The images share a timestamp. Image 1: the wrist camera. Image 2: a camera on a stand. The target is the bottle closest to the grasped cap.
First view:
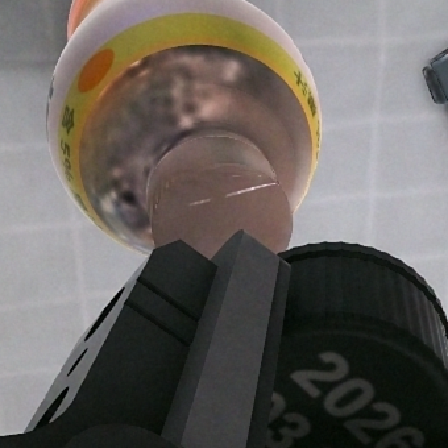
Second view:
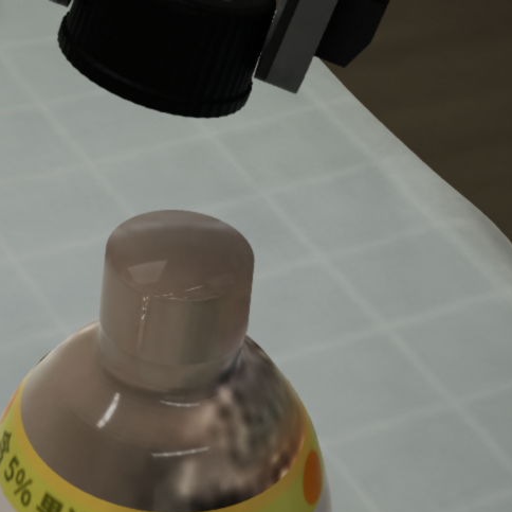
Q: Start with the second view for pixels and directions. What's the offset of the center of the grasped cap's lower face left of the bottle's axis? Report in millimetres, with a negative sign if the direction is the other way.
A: 8

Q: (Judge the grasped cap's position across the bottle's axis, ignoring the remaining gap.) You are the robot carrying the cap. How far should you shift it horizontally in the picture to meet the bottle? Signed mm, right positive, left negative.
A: +8 mm

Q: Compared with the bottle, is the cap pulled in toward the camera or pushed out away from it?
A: Pulled in

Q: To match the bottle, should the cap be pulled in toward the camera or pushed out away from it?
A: Pushed out

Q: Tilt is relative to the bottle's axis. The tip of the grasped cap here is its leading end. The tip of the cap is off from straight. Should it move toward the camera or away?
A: away

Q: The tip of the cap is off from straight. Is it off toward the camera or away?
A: toward

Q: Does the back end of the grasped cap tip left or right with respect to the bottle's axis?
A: right

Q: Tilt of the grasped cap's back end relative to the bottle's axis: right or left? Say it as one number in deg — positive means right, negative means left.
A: 13
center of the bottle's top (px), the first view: [224, 228]
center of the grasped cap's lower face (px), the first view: [333, 342]
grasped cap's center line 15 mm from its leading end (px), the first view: [332, 418]
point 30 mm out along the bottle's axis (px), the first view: [253, 319]
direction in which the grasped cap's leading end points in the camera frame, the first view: [0.04, -0.41, 0.91]
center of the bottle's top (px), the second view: [180, 254]
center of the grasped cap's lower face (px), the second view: [152, 66]
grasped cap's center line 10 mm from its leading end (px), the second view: [174, 7]
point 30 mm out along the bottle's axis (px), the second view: [198, 101]
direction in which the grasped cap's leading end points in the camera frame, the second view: [-0.29, 0.79, 0.55]
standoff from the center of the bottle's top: 39 mm
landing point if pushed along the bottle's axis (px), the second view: [132, 268]
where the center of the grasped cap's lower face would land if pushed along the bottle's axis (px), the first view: [275, 221]
